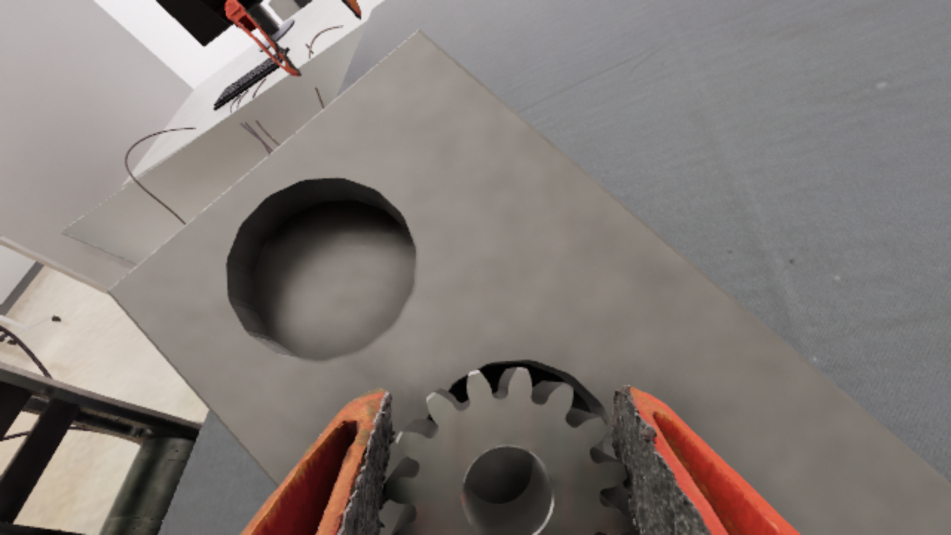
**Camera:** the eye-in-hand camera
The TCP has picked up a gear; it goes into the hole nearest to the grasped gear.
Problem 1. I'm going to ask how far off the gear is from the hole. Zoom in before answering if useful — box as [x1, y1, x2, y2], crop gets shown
[310, 145, 700, 535]
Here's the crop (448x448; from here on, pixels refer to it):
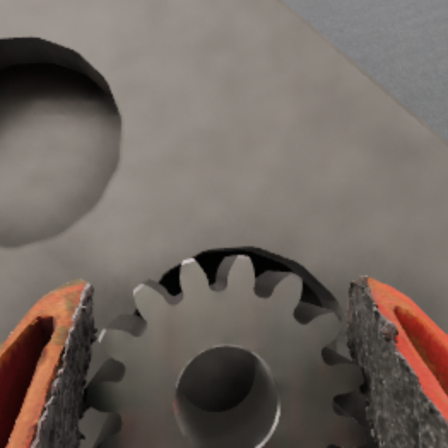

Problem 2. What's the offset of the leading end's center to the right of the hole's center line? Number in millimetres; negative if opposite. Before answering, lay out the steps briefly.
Leading end at (215, 368), hole at (240, 367)
Gap along the axis ≈ 2.3 mm
Pushed straight in, it lands at (214, 366)
Its miss has a component of 25.8 px to the left
Scale that way ≈ 5.09 px/mm
Offset = 25.8 / 5.09 = 5.1 mm
Final answer: -5.1

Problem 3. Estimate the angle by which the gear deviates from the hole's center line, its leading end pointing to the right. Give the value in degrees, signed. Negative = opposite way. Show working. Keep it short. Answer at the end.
Leading end at (215, 368)
20 mm back along its center line: (224, 392)
If it were straight, that would be at (223, 389)
The difference has a component of 0.8 px to the right
At about 6.38 px/mm, that's 0.8 / 6.38 = 0.1 mm
Its tail end leans asin(0.1 / 20) = 0° that way
Final answer: 0

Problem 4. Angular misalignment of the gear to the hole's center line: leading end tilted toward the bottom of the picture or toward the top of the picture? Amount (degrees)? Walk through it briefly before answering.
Leading end at (215, 368)
20 mm back along its center line: (224, 392)
If it were straight, that would be at (223, 389)
The difference has a component of 3.1 px toward the bottom of the picture
At about 6.91 px/mm, that's 3.1 / 6.91 = 0.4 mm
Its tail end leans asin(0.4 / 20) = 1° that way, so its leading end points toward the top of the picture
Final answer: Up, 1 degree
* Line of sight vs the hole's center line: 10 degrees
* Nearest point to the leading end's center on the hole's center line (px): (241, 369)
